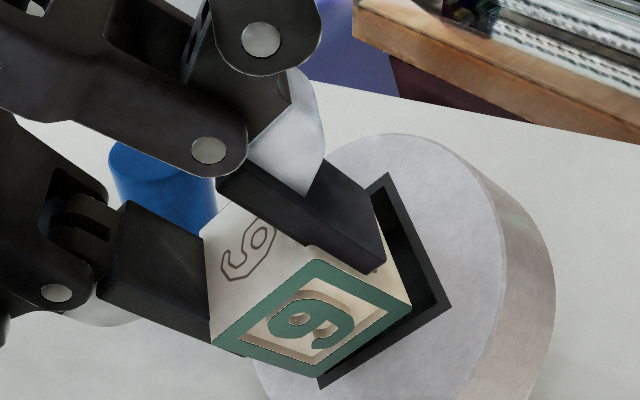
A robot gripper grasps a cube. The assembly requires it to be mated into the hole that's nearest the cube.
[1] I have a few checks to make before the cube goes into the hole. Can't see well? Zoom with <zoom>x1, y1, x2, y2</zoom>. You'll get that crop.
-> <zoom>170, 60, 510, 400</zoom>
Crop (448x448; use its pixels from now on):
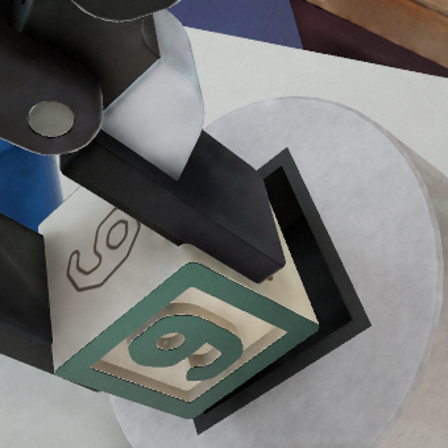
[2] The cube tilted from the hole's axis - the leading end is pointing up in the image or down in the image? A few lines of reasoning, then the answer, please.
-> Leading end at [230, 303]
30 mm back along its center line: [104, 242]
If it were straight, that would be at [109, 261]
The difference has a component of 16.5 px up in the image
At about 6.62 px/mm, that's 16.5 / 6.62 = 2.5 mm
Its back end leans asin(2.5 / 30) = 5° that way, so its leading end points down in the image
Answer: down
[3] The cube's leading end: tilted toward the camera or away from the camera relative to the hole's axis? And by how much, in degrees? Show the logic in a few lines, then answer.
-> If it were straight, the cube would be seen about 40° from end-on
It's seen about 46° from end-on
Its back end leans 46 - 40 = 6° away from the camera, so its leading end points toward the camera
Answer: toward, 6 degrees
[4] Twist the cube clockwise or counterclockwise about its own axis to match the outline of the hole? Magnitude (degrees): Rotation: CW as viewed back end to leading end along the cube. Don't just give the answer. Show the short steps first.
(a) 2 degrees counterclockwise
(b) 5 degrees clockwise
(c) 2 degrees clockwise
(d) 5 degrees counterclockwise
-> Across its leading end, its midline runs from [172, 347] to [293, 255]
Matched to the hole, that would run from [172, 345] to [294, 258]
So it's rolled about 2° counterclockwise
Answer: c
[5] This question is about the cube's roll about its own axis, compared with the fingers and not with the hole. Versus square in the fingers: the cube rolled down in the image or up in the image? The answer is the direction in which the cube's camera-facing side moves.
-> up
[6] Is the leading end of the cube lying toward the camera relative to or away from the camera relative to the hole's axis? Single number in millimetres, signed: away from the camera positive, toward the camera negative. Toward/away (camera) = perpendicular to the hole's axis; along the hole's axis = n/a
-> -1.7
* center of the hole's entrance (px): [243, 287]
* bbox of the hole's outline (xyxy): [157, 165, 352, 414]
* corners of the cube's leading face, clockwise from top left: [157, 284], [268, 194], [322, 327], [190, 420]
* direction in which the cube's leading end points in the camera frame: [0.68, 0.41, 0.62]
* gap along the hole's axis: 3.9 mm
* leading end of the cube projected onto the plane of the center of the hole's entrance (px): [244, 308]
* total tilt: 8 degrees
